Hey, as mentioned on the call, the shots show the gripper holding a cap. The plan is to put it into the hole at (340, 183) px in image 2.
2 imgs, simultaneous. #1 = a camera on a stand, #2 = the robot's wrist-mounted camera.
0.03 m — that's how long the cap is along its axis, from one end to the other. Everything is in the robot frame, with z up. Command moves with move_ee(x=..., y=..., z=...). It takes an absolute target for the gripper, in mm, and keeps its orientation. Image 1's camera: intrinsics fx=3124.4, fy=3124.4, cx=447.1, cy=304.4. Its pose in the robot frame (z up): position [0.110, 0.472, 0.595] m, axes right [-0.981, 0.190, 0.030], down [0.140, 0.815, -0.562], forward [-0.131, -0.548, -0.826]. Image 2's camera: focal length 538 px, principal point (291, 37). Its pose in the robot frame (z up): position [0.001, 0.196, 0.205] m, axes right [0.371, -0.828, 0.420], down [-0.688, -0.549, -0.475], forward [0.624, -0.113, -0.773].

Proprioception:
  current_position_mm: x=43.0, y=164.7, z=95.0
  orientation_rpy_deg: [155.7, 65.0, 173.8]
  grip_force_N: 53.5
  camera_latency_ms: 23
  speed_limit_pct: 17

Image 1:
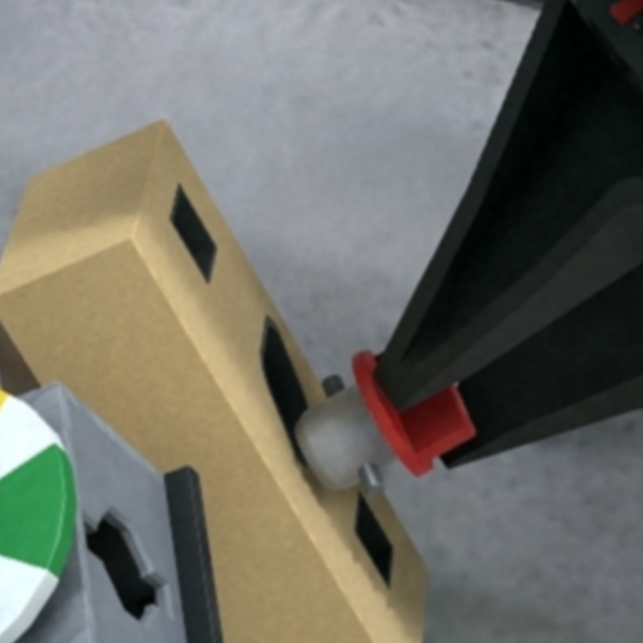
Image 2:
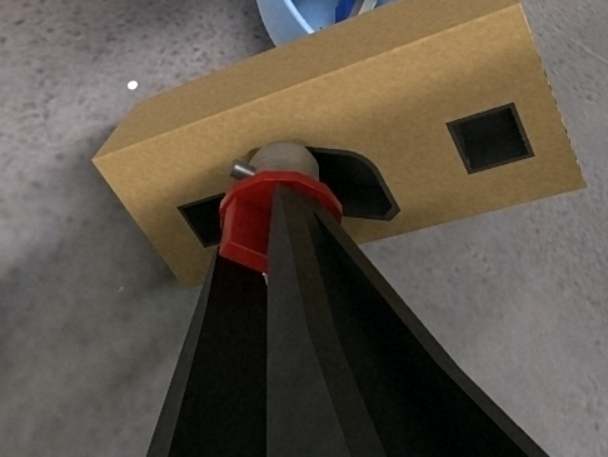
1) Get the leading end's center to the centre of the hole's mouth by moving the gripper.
move_ee(x=45.5, y=149.6, z=96.0)
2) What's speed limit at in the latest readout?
17%
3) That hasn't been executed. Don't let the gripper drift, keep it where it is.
move_ee(x=43.0, y=164.7, z=95.0)
